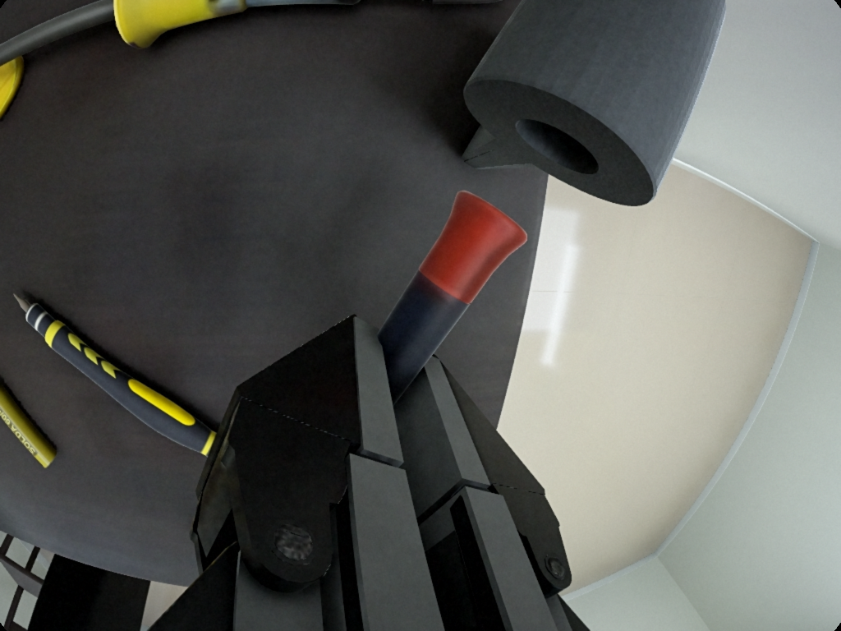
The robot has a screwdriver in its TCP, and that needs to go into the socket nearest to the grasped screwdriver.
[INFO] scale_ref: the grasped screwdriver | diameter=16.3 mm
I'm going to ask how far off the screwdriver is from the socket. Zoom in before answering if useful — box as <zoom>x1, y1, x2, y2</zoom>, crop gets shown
<zoom>320, 40, 680, 400</zoom>
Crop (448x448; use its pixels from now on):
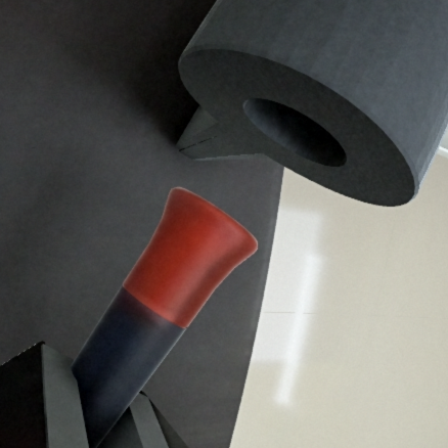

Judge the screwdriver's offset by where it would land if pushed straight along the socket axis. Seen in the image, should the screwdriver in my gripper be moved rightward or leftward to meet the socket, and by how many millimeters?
Rightward, 4.1 mm

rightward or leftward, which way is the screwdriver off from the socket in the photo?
leftward

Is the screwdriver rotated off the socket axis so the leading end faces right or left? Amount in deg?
4° right
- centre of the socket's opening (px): (294, 133)
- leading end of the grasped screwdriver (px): (217, 215)
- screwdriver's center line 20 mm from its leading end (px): (145, 318)
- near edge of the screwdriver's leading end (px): (219, 207)
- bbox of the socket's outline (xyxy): [242, 98, 346, 166]
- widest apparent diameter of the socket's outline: 118 px
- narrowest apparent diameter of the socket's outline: 38 px
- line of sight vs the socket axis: 70°
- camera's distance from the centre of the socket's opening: 7.5 cm
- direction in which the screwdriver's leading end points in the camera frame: [0.55, -0.80, -0.22]
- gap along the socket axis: 18.2 mm
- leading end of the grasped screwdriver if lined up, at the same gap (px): (240, 228)
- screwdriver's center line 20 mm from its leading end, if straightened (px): (153, 323)
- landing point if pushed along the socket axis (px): (271, 120)
